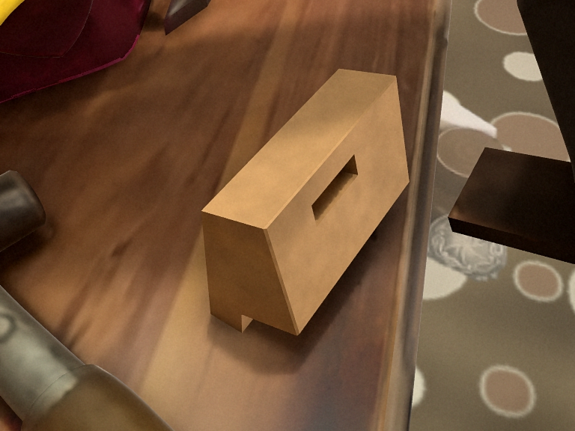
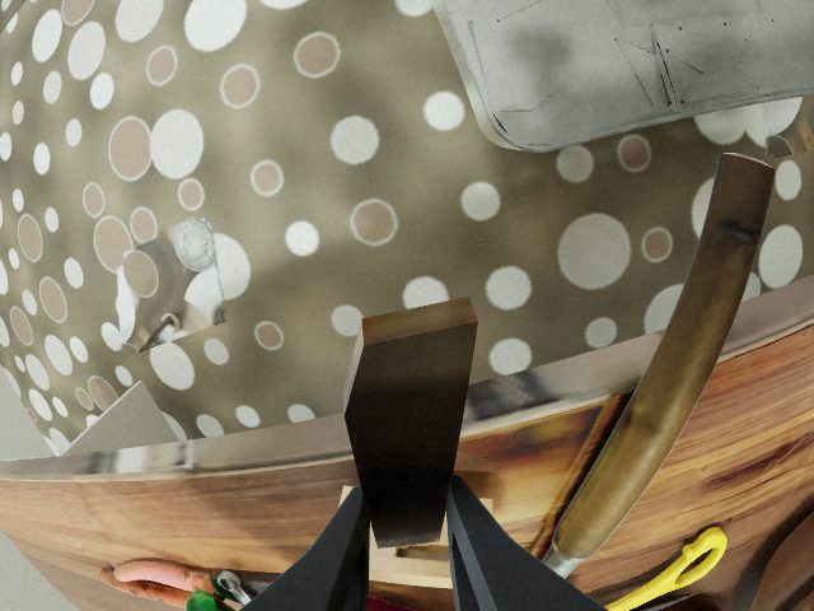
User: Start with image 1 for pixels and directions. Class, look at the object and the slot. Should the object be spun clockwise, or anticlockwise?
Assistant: clockwise
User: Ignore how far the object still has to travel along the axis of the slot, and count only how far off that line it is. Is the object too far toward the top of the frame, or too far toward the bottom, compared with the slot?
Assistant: Too far toward the top
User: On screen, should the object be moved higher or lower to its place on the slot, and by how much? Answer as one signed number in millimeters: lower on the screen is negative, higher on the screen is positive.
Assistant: -7.2 mm
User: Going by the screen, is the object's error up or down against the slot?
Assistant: The error is up on the screen.
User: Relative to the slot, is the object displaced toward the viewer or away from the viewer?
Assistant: Toward the viewer
